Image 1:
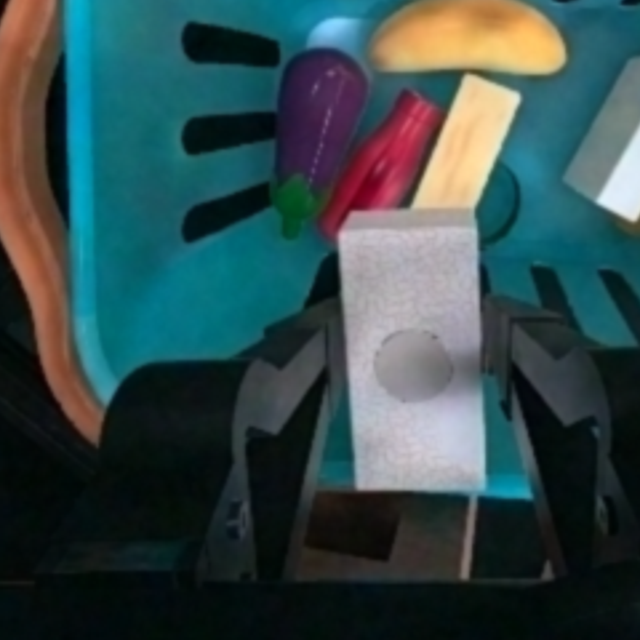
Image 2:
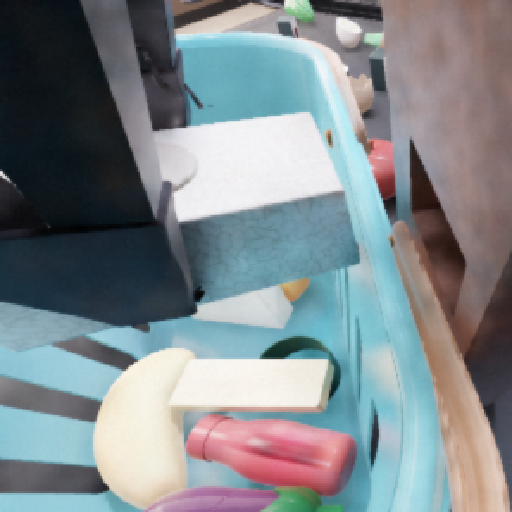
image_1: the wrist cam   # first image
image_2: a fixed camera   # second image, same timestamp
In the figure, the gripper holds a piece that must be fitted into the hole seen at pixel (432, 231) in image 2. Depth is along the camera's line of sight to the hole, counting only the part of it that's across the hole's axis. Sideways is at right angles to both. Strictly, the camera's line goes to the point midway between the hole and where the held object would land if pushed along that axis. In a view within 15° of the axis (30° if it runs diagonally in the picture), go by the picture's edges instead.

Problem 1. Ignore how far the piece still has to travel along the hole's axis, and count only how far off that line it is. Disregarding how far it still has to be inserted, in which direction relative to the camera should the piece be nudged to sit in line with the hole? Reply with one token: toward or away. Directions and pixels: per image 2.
toward
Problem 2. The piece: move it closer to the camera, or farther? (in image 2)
Closer
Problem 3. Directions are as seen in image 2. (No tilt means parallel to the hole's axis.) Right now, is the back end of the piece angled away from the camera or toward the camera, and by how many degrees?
Toward the camera, 4 degrees
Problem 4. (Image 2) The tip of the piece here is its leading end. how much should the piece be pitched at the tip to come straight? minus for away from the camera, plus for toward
+4°
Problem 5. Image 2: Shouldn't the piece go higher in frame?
No
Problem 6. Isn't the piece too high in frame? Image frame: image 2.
Yes
